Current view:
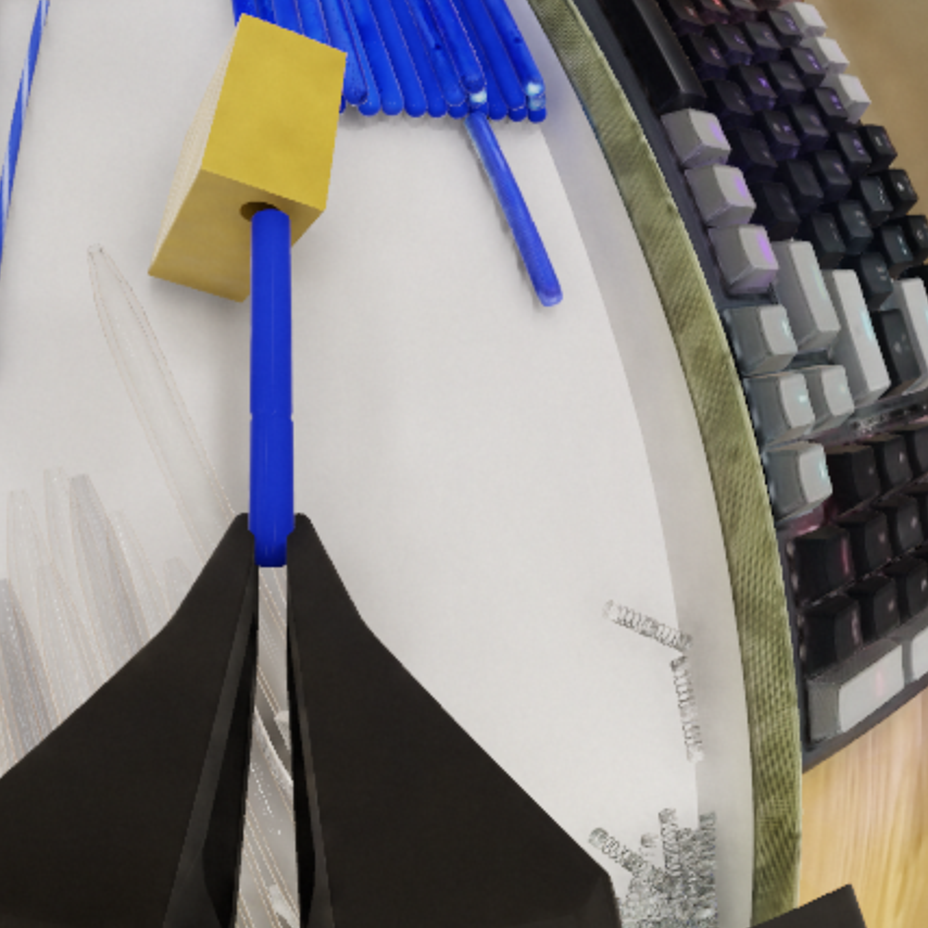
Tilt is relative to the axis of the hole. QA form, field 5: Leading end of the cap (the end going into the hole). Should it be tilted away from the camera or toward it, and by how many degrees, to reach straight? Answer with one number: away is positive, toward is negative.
2°
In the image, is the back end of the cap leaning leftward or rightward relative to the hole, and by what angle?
Rightward, 10°
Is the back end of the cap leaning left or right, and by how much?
Right, 10°
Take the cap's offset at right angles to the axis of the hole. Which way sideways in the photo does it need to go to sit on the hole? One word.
left
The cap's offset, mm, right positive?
1.7 mm
